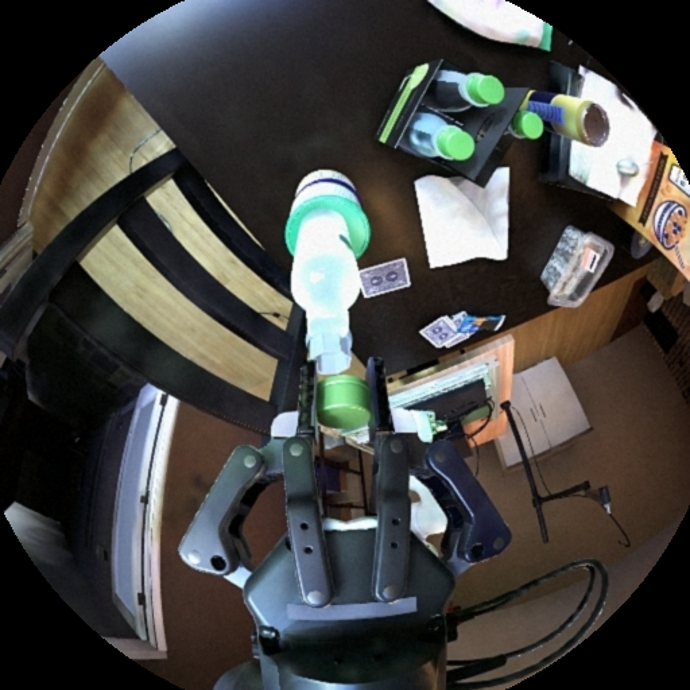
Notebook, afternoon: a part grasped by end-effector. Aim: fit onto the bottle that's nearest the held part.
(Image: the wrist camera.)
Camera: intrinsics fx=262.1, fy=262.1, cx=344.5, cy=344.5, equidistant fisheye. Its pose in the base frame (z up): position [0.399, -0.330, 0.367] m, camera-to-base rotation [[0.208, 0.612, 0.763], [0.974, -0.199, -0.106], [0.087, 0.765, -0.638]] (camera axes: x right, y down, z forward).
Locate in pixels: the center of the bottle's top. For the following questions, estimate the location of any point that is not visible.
(330, 362)
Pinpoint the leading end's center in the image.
(342, 390)
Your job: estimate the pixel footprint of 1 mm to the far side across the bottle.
1.1
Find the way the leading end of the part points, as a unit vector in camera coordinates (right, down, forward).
[-0.03, -0.76, 0.65]
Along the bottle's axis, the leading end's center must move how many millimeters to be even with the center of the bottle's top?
14 mm
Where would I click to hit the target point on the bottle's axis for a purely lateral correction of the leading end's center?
(332, 385)
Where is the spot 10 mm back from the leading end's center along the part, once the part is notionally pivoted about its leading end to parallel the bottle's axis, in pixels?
(344, 407)
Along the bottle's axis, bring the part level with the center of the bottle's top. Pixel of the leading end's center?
(340, 367)
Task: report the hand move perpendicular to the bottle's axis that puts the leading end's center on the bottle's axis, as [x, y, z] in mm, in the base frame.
[-5.7, -3.9, 0.0]
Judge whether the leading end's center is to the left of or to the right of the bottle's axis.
right
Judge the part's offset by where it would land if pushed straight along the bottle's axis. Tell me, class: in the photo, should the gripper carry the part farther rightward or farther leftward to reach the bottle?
It should carry it farther leftward.
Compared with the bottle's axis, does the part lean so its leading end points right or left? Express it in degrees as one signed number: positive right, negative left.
3
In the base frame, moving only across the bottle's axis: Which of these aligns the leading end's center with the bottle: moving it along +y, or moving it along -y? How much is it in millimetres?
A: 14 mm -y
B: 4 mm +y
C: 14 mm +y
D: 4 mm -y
D
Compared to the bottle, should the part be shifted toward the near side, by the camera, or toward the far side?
Toward the near side, 5 mm.
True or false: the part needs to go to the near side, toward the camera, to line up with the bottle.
True
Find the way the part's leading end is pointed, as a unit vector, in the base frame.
[0.02, 0.05, -1.00]
